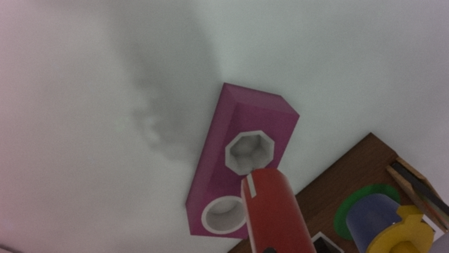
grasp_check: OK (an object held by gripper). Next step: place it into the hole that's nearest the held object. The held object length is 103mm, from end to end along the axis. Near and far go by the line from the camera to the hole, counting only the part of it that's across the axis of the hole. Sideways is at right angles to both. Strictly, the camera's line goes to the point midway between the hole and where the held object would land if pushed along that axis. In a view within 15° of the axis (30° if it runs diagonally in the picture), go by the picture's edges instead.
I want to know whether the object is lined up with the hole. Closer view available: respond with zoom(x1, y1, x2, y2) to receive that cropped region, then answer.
zoom(180, 83, 350, 253)
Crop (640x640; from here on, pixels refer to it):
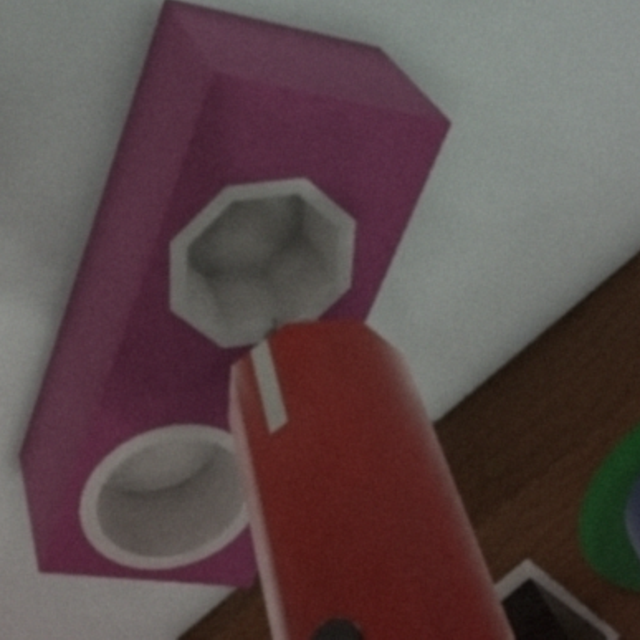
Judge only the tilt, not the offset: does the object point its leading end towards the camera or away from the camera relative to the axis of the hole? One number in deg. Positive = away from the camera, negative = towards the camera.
-2
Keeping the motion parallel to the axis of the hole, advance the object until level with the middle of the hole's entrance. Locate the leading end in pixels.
[268, 274]
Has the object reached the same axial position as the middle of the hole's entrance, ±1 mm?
No
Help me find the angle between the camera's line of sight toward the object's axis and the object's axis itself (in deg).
43°
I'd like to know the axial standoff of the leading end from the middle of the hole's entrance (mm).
23.6 mm
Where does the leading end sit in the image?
[300, 335]
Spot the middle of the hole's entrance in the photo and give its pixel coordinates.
[262, 265]
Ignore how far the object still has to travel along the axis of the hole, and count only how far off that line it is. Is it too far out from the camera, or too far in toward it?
Too far out from the camera, 3.0 mm.
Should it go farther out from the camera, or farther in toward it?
Farther in toward the camera, 3.0 mm.
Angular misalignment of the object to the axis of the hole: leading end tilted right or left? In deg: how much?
Right, 8°
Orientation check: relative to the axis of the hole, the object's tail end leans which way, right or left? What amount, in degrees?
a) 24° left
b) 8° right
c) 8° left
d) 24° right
c
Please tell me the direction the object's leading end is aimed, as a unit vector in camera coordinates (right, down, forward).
[-0.10, -0.55, 0.83]
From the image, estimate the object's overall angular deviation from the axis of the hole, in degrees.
8°
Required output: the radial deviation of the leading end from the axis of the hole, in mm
3.0 mm
